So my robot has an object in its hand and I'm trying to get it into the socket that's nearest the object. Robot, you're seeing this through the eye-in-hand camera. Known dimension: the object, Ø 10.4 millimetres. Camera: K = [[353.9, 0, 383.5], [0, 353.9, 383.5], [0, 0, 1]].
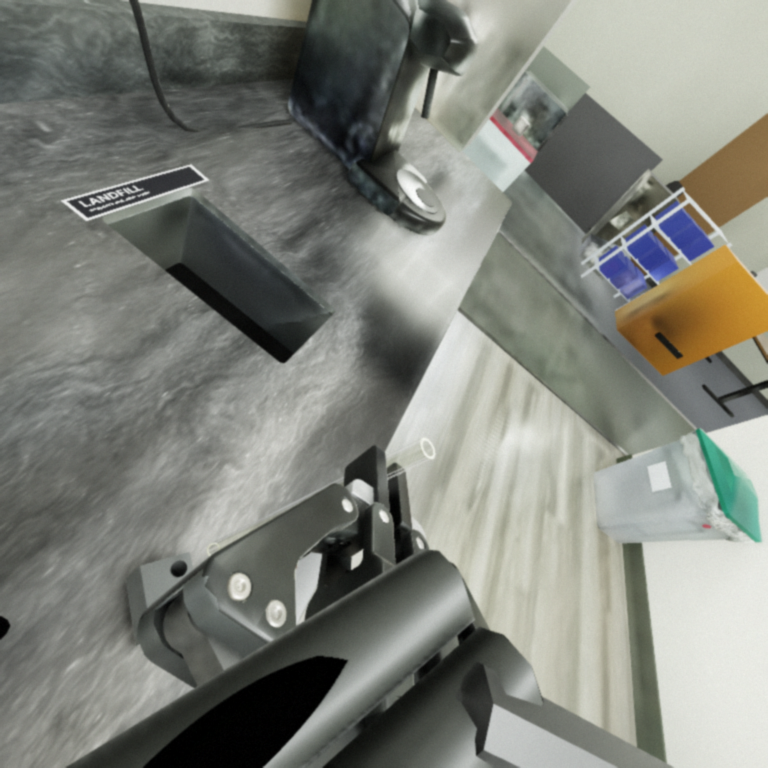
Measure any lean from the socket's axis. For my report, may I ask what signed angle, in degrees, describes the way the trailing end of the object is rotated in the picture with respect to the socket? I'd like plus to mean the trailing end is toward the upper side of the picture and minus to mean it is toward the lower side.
-9°
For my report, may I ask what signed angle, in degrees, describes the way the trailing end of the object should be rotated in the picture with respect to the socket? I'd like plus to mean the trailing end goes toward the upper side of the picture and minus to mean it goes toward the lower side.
+9°
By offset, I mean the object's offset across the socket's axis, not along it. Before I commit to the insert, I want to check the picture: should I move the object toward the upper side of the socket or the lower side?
Move it toward the lower side in the picture.
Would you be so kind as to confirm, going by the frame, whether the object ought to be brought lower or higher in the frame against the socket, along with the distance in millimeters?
Lower, 4 mm
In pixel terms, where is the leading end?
(213, 549)
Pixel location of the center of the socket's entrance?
(179, 568)
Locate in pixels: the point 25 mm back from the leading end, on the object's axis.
(229, 542)
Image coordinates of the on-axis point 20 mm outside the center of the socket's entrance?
(190, 558)
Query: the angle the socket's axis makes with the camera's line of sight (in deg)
27°
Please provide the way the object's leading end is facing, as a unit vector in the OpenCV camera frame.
[-0.71, 0.46, 0.53]
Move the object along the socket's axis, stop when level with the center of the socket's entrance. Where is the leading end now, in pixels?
(192, 567)
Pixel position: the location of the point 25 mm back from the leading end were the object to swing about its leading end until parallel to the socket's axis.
(229, 535)
